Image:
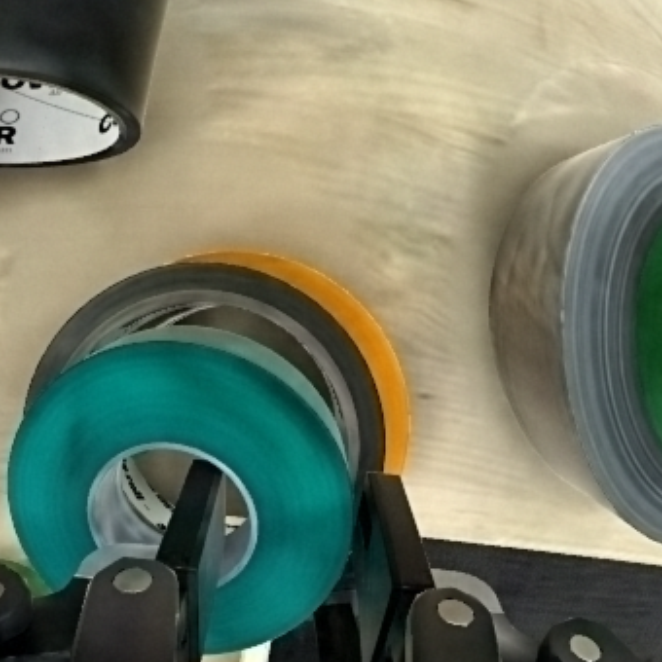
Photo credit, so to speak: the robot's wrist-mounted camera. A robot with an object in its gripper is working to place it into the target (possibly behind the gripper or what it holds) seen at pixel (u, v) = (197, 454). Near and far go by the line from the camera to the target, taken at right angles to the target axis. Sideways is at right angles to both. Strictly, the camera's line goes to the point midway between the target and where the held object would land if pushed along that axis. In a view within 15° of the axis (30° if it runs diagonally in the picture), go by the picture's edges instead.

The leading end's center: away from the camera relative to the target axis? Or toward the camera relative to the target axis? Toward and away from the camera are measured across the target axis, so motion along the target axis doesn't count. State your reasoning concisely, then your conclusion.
Leading end at (188, 482), target at (197, 454)
Gap along the axis ≈ 10.8 mm
Pushed straight in, it lands at (194, 469)
Its miss has a component of 14.3 px away from the camera
Scale that way ≈ 3.82 px/mm
Offset = 14.3 / 3.82 = 3.7 mm
Answer: Away

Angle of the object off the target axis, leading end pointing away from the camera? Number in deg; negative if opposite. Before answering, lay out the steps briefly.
Leading end at (188, 482)
10 mm back along its center line: (179, 502)
If it were straight, that would be at (181, 496)
The difference has a component of 6.3 px away from the camera
At about 4.34 px/mm, that's 6.3 / 4.34 = 1.5 mm
Its back end leans asin(1.5 / 10) = 9° that way, so its leading end points toward the camera
Answer: -9

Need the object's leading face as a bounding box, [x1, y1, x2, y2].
[44, 324, 346, 604]

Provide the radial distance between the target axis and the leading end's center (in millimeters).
3.8 mm

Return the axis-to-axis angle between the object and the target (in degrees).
8 degrees
